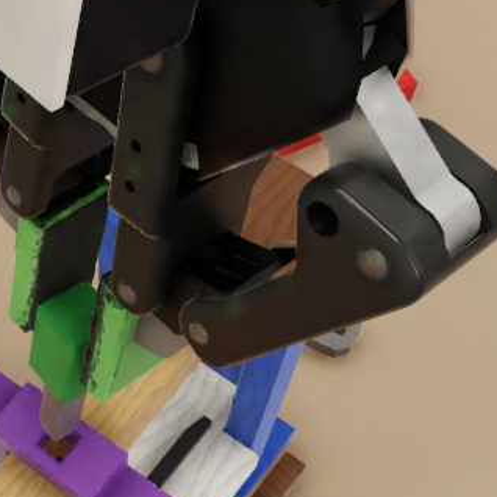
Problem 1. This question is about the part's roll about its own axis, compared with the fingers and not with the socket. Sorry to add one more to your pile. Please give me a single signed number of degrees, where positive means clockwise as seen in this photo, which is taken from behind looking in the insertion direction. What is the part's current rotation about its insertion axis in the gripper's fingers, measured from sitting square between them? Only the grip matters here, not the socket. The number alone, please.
5.7
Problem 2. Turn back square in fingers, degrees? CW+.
-5.7°
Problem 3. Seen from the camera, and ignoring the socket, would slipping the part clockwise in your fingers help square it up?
No
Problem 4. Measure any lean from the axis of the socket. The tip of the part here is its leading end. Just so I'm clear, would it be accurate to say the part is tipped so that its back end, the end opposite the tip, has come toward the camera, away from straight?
No
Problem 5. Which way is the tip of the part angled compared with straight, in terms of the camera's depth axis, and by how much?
Toward the camera, 9.9°
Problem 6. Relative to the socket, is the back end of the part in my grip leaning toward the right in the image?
Yes
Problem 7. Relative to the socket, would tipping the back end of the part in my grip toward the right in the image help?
No
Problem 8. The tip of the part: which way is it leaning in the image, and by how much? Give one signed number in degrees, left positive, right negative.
9.7°
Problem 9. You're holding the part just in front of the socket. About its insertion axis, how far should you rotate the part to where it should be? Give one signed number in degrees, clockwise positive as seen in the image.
-15.7°
